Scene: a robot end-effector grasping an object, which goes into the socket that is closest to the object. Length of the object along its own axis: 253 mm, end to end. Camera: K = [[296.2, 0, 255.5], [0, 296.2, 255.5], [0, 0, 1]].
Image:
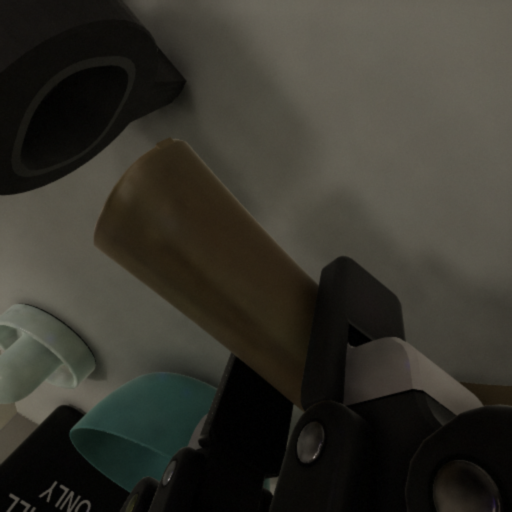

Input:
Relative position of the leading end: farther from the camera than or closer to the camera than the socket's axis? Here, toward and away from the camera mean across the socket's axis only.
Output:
Closer
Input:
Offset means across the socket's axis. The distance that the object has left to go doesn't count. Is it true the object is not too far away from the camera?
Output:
Yes
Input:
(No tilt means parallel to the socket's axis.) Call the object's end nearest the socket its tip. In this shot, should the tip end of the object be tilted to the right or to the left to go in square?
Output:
It should be tilted to the right.
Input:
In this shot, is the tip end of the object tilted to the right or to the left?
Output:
It's tilted to the left.
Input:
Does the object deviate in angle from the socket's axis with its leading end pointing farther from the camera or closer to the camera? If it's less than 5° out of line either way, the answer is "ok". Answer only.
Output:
Farther
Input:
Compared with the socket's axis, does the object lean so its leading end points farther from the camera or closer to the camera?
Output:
Farther
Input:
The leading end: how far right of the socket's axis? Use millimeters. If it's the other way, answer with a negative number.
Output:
-1.9
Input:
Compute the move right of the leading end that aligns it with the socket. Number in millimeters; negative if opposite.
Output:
1.9
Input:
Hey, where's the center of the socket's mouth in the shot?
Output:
(77,121)
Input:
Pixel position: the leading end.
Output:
(134,190)
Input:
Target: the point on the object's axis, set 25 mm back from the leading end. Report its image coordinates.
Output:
(213,260)
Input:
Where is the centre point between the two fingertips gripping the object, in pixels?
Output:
(310,310)
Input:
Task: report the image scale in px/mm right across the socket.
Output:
3.8
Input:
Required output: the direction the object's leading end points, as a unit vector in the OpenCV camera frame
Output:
[-0.73, -0.67, -0.14]
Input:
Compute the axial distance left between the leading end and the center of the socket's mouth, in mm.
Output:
25.0
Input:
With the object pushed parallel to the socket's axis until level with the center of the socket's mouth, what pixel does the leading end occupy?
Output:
(46,102)
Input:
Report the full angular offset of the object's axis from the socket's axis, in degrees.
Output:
7
